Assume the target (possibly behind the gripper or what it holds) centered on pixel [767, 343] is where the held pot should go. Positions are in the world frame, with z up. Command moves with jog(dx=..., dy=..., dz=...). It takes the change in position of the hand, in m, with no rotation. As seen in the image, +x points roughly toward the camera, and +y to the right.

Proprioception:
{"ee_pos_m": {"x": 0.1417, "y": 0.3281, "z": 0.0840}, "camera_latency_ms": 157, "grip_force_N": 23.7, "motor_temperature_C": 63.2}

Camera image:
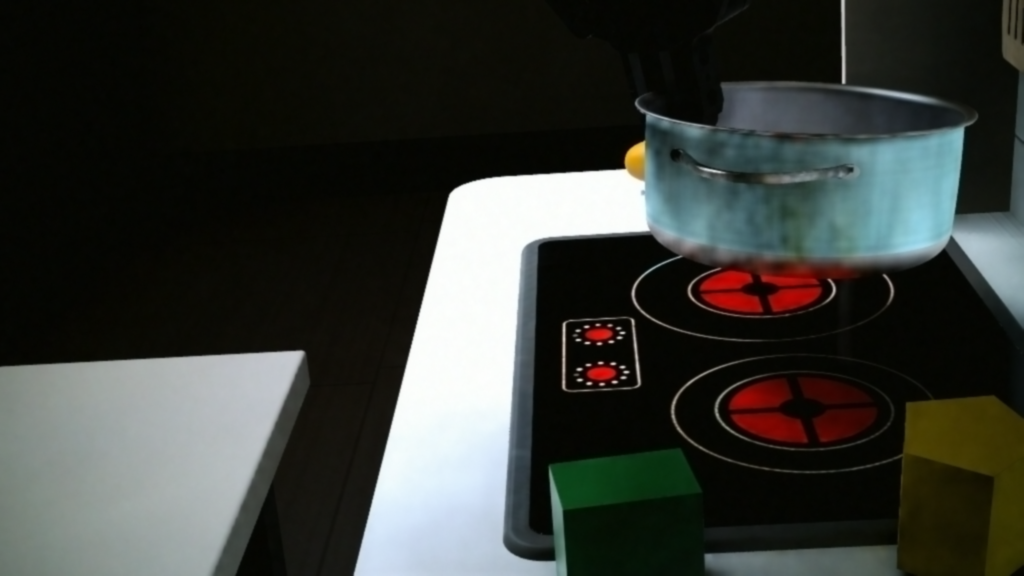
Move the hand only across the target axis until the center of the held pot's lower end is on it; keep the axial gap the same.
jog(dx=0.0009, dy=-0.0103, dz=0.0000)
